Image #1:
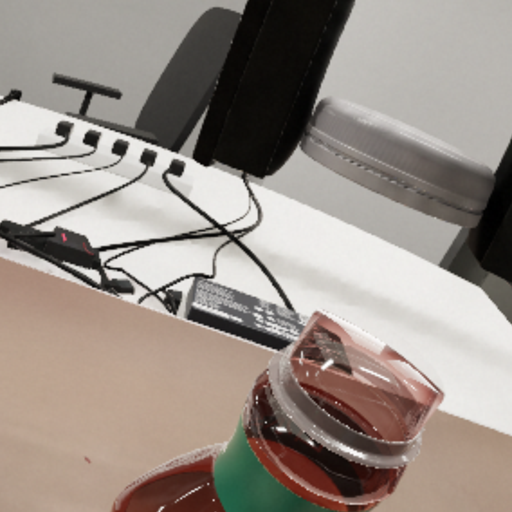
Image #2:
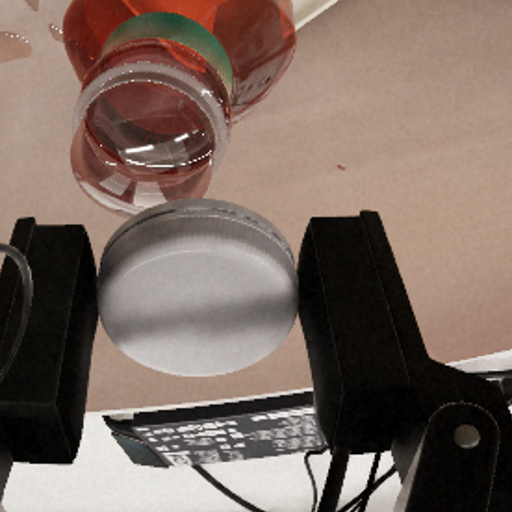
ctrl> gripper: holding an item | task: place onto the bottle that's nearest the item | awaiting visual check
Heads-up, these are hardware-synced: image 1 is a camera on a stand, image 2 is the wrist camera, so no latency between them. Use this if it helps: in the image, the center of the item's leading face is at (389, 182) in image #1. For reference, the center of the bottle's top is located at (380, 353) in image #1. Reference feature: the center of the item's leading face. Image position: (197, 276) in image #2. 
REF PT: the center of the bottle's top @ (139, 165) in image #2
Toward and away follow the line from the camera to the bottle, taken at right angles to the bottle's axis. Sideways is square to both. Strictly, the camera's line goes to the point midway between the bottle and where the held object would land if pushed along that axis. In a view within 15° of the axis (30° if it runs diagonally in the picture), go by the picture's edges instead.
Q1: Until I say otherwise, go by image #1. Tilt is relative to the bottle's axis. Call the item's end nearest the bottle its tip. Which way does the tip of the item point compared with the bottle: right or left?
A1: Right
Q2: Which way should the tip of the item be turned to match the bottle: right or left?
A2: Left
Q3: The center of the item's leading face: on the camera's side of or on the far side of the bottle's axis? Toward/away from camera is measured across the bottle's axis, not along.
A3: Far side
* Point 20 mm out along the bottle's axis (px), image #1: (427, 280)
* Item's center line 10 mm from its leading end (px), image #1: (408, 138)
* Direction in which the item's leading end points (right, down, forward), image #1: [-0.33, 0.79, 0.52]
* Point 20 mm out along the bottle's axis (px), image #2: (126, 216)
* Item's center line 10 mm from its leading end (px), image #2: (198, 311)
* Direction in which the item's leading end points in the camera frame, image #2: [-0.06, -0.50, 0.86]
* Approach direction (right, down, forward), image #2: [0.04, -0.51, 0.86]
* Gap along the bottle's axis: 34 mm
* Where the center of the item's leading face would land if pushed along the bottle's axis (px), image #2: (208, 182)
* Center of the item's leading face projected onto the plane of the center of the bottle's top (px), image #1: (316, 311)
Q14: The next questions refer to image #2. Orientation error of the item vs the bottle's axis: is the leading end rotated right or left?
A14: Left
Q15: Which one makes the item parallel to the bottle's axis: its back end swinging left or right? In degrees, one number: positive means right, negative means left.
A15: -5
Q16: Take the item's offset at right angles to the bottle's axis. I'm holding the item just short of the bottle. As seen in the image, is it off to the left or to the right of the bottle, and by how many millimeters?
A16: To the right, 17 mm
